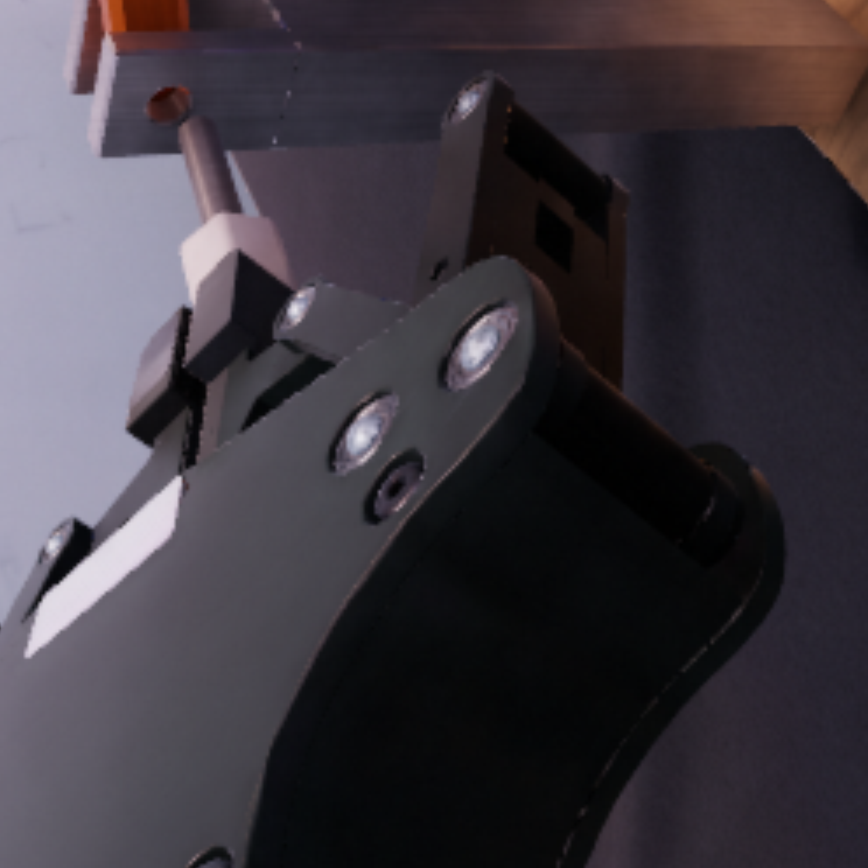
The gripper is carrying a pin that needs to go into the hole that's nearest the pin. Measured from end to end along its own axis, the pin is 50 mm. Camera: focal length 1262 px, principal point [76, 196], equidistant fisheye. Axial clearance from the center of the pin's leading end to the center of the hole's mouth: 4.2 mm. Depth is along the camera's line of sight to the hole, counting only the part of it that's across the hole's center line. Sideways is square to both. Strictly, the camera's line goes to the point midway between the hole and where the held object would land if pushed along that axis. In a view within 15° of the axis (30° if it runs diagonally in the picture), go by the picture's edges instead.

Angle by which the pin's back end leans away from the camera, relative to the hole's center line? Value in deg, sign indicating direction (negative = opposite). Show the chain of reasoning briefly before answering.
If it were straight, the pin would be seen about 44° from end-on
It's seen about 36° from end-on
Its back end leans 44 - 36 = 8° toward the camera, so its leading end points away from the camera
Answer: -8

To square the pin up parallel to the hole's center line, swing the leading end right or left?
left

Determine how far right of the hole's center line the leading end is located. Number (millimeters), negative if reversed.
2.3
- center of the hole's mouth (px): [168, 105]
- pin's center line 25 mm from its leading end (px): [227, 234]
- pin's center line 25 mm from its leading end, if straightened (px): [252, 244]
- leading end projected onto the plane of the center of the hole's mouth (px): [188, 112]
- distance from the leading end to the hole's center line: 3.8 mm
